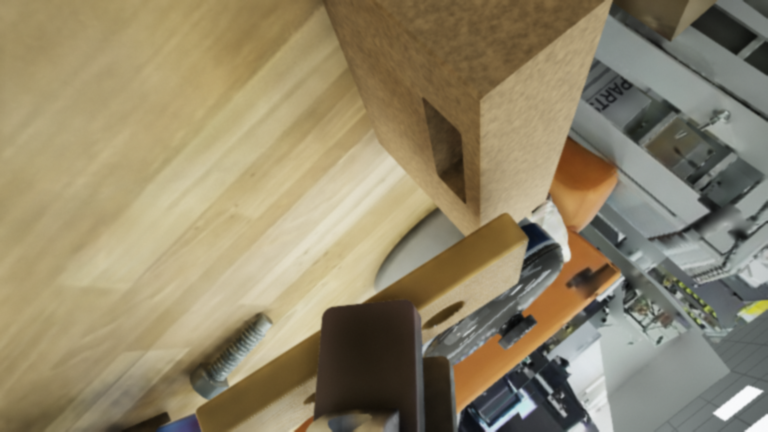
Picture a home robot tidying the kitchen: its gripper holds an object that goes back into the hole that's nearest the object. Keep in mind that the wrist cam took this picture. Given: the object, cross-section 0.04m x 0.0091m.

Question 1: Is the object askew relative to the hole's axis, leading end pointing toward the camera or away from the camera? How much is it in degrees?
Toward, 1°

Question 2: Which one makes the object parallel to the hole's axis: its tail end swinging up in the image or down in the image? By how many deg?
Down, 7°

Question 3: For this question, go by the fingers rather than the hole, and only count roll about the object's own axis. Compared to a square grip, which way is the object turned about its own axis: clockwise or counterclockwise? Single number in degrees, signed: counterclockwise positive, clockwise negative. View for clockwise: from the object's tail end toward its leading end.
-12

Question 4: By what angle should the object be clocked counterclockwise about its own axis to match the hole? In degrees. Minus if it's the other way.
-2
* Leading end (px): (514, 250)
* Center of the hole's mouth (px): (447, 157)
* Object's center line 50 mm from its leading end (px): (359, 349)
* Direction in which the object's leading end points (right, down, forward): [0.85, -0.53, 0.05]
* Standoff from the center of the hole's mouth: 1.8 mm
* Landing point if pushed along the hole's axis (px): (519, 246)
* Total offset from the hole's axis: 31.4 mm
